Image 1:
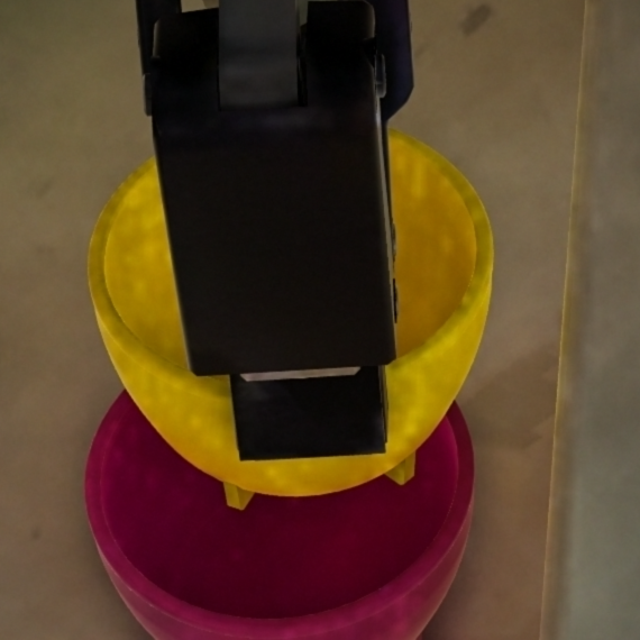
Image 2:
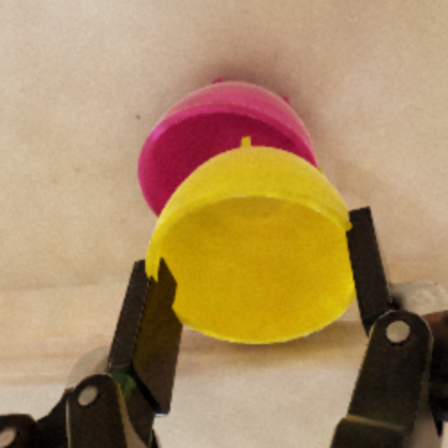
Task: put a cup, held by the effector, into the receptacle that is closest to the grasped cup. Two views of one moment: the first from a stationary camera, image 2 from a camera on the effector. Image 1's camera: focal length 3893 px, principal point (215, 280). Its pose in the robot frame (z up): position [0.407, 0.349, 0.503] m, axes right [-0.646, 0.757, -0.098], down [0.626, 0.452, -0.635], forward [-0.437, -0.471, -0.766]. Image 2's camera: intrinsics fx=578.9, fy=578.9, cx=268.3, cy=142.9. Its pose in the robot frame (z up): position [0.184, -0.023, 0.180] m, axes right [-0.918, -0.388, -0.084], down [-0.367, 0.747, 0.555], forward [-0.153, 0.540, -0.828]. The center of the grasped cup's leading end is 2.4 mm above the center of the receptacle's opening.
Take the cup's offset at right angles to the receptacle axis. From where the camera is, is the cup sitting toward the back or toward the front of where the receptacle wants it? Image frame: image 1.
back
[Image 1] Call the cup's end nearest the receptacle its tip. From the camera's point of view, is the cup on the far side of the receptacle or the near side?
The far side
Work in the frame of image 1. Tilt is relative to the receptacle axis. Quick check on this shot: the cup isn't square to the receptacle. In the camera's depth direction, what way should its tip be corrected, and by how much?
Away from the camera, 5°
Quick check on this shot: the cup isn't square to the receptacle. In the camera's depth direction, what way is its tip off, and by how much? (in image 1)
Toward the camera, 5°
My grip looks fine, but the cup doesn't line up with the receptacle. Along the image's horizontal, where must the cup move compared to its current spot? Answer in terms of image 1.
To the left of it.
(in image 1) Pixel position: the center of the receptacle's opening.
(278, 468)
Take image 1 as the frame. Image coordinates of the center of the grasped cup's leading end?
(302, 409)
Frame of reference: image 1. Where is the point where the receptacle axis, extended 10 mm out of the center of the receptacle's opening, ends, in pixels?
(272, 428)
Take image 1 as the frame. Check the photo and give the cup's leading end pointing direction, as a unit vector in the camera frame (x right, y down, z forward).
[0.07, 0.70, 0.71]
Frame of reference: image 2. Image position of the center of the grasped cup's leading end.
(257, 194)
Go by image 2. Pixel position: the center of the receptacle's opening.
(227, 185)
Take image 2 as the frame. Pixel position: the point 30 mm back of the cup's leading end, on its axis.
(256, 263)
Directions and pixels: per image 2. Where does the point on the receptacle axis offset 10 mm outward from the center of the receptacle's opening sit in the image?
(222, 205)
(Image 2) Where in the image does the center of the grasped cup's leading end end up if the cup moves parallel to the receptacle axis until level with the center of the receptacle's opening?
(258, 189)
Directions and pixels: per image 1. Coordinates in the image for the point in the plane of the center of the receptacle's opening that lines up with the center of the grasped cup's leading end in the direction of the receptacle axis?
(303, 418)
